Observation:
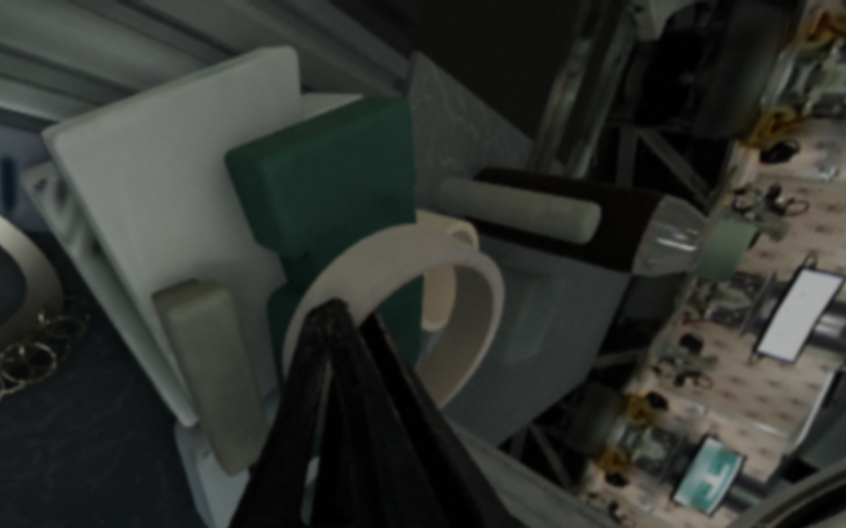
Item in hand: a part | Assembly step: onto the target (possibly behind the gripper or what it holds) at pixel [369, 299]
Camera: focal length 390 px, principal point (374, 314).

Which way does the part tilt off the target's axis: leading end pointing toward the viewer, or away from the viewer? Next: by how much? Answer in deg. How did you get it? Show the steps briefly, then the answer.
Leading end at (385, 329)
20 mm back along its center line: (416, 357)
If it were straight, that would be at (424, 349)
The difference has a component of 2.0 px toward the viewer
At about 1.26 px/mm, that's 2.0 / 1.26 = 1.6 mm
Its back end leans asin(1.6 / 20) = 5° that way, so its leading end points away from the viewer
=> away, 5 deg
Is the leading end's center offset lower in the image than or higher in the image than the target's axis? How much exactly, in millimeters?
lower, 8.8 mm
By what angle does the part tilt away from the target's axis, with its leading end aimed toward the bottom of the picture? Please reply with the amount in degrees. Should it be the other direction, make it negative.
-12
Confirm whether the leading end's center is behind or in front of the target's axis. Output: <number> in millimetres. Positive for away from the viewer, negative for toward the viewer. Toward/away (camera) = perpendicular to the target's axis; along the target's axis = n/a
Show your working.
Leading end at (385, 329), target at (369, 299)
Gap along the axis ≈ 29.7 mm
Pushed straight on, it lands at (337, 303)
Its miss has a component of 26.8 px toward the viewer
Scale that way ≈ 1.36 px/mm
Offset = 26.8 / 1.36 = 19.7 mm
=> -19.7
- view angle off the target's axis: 52 deg
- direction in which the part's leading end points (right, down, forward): [-0.57, -0.51, 0.64]
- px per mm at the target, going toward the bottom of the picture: 2.0
